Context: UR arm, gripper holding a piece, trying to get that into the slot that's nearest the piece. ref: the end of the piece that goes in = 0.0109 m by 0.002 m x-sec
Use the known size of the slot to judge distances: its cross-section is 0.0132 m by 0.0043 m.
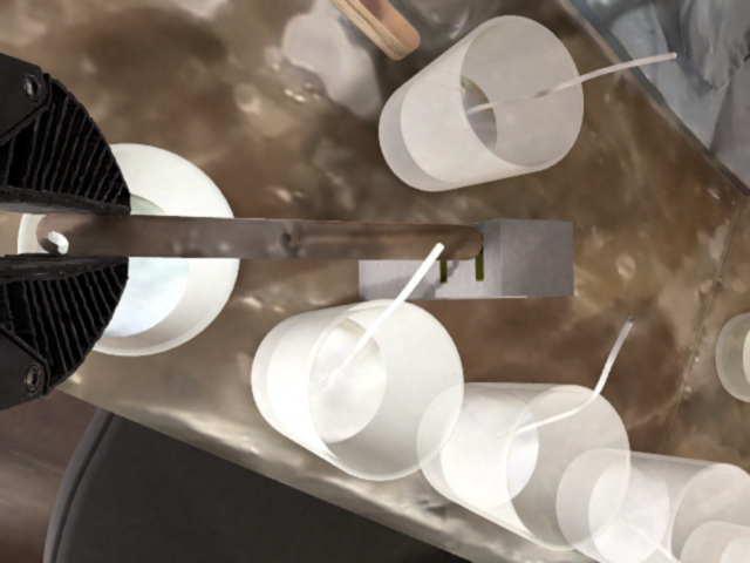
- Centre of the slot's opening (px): [479, 257]
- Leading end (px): [481, 242]
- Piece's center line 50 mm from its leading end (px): [324, 239]
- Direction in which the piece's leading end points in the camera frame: [0.93, 0.00, 0.36]
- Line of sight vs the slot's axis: 57°
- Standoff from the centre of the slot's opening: 1 mm
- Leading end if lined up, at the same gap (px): [475, 257]
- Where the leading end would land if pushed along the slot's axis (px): [485, 242]
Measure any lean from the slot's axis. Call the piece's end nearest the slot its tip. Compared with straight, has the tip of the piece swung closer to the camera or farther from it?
closer
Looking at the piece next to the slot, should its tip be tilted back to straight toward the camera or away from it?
Its tip should be tilted back away from the camera.
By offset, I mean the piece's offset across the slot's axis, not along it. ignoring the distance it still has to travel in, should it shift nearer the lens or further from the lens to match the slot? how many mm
further from the lens, 3 mm
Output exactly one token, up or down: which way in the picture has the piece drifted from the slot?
up
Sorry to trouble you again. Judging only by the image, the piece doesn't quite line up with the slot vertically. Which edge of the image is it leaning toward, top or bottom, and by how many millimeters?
Top, 5 mm
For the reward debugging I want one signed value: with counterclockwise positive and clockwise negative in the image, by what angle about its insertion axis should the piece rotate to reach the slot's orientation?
7°
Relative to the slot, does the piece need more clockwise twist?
No.
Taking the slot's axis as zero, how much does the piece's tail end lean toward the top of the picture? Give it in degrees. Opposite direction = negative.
0
